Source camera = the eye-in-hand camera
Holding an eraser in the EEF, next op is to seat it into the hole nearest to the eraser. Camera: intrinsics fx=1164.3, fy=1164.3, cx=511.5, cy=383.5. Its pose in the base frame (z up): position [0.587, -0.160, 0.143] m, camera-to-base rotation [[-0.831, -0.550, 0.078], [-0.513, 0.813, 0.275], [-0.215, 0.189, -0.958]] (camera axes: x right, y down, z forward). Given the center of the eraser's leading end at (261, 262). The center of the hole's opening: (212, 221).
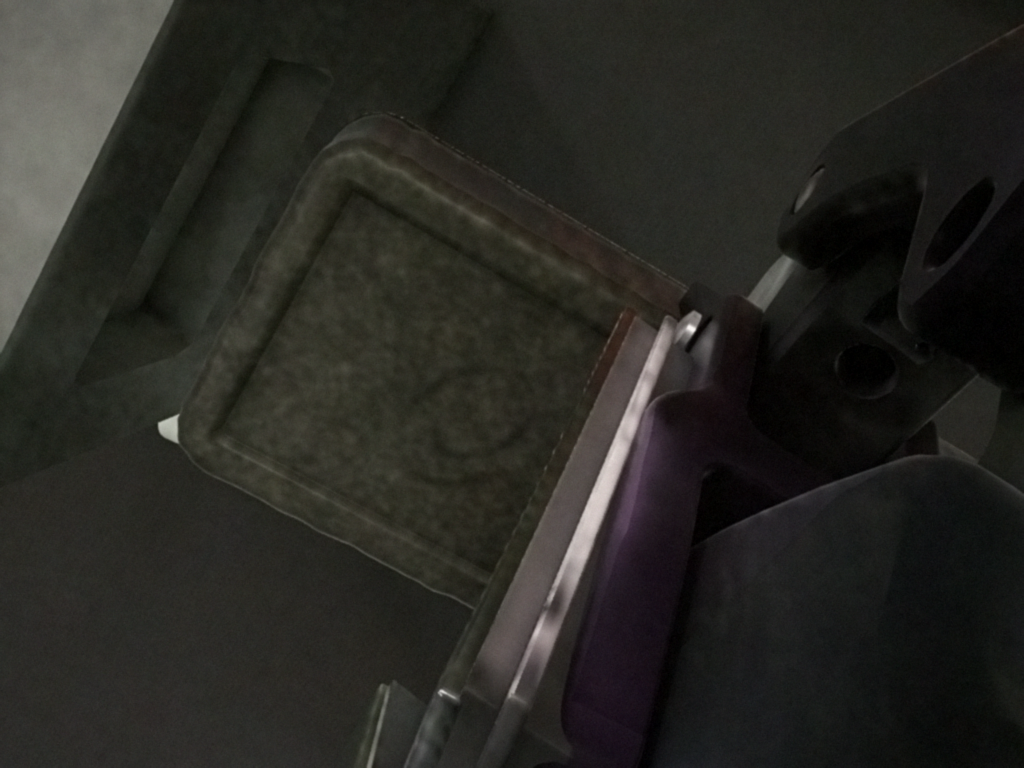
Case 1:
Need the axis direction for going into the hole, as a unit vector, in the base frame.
[1.00, 0.00, 0.00]
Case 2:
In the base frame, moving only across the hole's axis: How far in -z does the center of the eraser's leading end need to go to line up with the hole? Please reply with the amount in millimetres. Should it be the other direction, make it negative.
17.1
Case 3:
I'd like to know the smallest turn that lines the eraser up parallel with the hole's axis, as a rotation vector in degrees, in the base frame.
[0, 16, 0]
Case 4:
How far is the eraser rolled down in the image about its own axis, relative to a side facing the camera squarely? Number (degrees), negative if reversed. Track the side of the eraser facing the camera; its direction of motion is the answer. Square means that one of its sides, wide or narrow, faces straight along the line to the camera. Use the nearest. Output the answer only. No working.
17
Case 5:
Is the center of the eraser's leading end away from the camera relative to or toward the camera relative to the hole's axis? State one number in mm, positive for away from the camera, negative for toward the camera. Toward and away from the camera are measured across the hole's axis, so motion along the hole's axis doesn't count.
-17.7
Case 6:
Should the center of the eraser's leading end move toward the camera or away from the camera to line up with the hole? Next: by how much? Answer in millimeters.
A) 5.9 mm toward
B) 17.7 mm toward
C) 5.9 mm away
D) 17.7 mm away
D
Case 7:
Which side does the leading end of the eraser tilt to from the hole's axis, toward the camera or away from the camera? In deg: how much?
toward, 15 degrees
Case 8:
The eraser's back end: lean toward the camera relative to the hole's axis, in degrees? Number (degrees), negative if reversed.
-15
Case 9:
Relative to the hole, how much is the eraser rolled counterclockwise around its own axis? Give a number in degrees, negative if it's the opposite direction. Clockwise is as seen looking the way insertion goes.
1
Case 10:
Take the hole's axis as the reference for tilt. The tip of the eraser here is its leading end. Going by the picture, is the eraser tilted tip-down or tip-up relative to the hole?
tip-down
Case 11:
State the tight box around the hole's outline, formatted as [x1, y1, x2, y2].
[68, 48, 340, 390]
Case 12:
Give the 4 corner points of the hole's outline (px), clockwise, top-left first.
(243, 48), (340, 72), (188, 352), (68, 390)
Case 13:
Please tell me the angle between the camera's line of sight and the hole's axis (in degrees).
69 degrees
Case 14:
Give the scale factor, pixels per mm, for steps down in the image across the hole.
6.5
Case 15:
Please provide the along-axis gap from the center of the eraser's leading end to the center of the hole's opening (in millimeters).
15.7 mm
